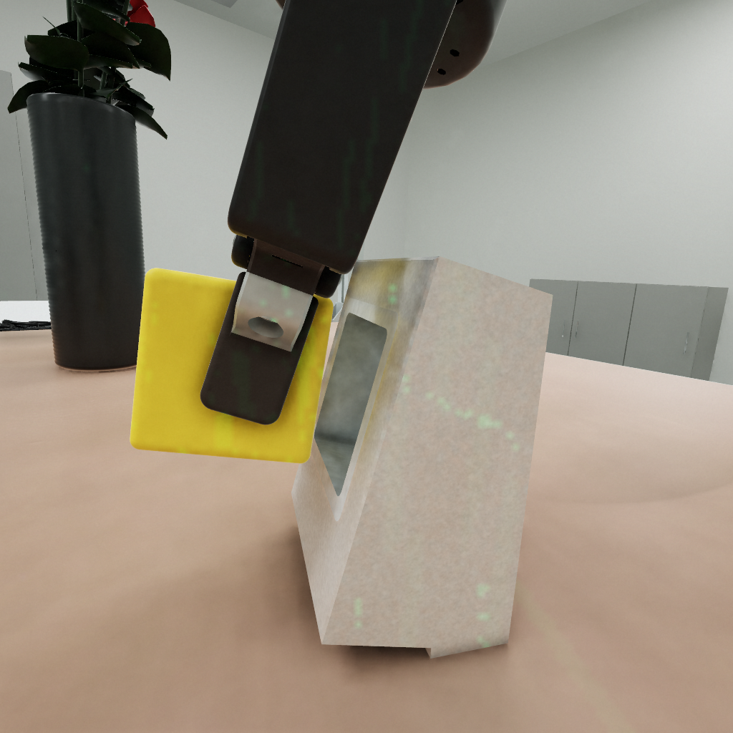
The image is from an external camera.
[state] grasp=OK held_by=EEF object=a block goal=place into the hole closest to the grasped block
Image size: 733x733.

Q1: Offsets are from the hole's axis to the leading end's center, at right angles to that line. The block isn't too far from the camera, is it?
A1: Yes, it is.

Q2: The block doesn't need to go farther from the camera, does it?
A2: No, it doesn't.

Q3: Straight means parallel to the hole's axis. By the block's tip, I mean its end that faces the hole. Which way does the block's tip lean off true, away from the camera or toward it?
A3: Toward

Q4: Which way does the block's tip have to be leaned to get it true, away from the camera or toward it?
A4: Away

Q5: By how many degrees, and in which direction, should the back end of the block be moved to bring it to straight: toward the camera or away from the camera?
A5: 6°, toward the camera

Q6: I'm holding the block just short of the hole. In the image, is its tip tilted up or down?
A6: Up

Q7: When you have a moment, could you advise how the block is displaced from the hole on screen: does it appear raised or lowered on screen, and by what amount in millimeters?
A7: Raised, 6 mm

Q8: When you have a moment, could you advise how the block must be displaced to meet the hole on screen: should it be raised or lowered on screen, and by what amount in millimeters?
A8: Lowered, 6 mm

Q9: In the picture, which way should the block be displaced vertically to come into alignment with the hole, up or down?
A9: Down
